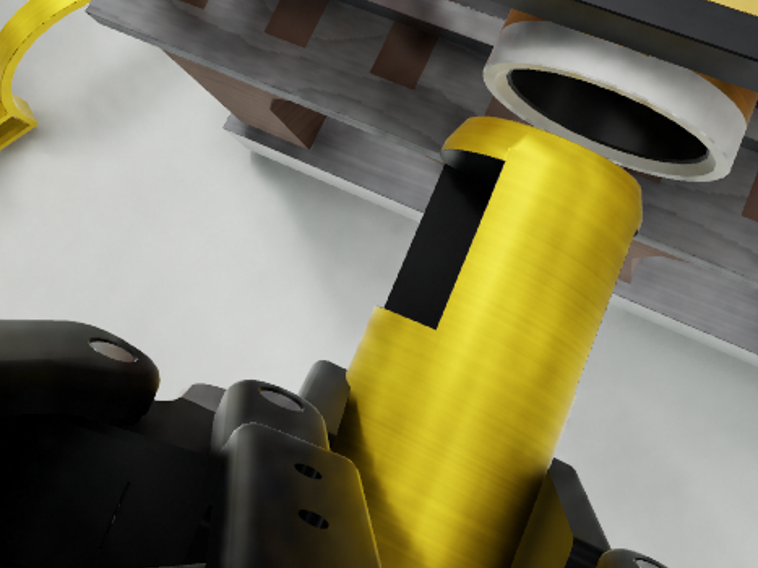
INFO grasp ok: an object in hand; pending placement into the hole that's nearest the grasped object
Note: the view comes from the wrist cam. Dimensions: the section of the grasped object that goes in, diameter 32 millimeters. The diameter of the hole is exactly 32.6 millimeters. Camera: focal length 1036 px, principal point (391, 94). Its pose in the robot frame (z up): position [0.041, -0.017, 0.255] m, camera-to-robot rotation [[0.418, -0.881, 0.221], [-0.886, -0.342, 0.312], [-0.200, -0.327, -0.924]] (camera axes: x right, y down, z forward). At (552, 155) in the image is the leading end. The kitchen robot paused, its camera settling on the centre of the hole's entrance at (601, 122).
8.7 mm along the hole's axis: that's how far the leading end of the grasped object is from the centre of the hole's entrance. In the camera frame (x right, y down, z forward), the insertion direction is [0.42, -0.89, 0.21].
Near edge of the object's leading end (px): (559, 134)
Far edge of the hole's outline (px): (590, 146)
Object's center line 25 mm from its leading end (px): (490, 307)
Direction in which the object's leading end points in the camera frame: [0.40, -0.89, 0.21]
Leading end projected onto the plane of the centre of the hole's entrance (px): (573, 105)
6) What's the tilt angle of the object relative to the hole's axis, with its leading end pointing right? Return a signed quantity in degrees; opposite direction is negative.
-1
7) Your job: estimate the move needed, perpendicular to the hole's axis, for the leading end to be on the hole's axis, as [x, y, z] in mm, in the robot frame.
[0.1, -4.6, -3.6]
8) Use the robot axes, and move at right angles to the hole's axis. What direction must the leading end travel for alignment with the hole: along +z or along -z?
-z
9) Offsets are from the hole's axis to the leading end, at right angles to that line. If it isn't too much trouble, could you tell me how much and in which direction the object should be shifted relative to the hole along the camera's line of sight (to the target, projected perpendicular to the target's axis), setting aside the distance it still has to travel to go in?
3.0 mm away from the camera
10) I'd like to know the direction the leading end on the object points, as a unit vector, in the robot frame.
[1.00, 0.02, 0.02]
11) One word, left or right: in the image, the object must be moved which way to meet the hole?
right
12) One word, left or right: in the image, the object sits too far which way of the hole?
left
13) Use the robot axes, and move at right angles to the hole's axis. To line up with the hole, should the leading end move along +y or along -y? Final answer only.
-y
